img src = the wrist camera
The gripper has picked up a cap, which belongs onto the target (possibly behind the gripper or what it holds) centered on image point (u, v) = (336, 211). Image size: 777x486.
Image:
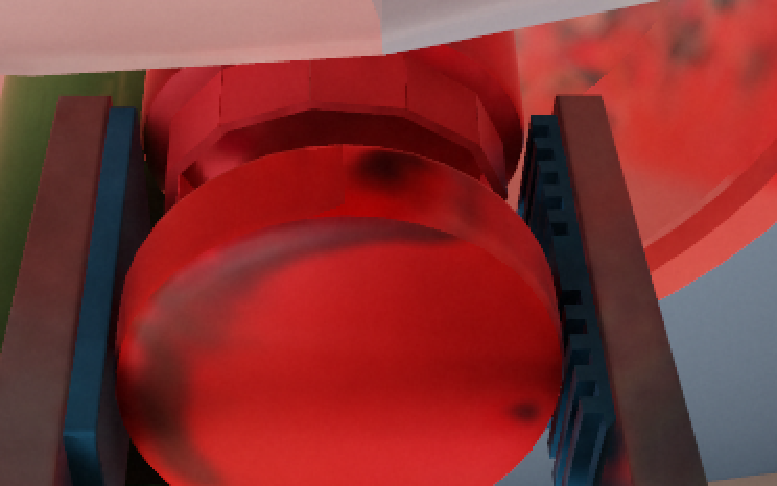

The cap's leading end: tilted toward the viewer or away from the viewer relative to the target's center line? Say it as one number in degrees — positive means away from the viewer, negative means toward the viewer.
16.1
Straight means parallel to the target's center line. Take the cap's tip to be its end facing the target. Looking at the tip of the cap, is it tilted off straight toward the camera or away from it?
Away
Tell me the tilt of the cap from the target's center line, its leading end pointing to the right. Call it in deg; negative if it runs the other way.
-0.6
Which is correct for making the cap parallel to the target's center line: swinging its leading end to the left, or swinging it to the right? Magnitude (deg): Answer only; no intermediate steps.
right, 0.6°
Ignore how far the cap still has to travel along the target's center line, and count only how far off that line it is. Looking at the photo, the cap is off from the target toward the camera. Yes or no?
Yes
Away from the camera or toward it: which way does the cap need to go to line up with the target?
away
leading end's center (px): (342, 314)
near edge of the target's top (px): (336, 101)
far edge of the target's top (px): (337, 303)
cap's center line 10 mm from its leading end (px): (343, 378)
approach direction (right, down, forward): [-0.08, -0.78, 0.62]
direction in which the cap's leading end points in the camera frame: [-0.12, -0.58, 0.81]
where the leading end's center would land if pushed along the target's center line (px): (341, 193)
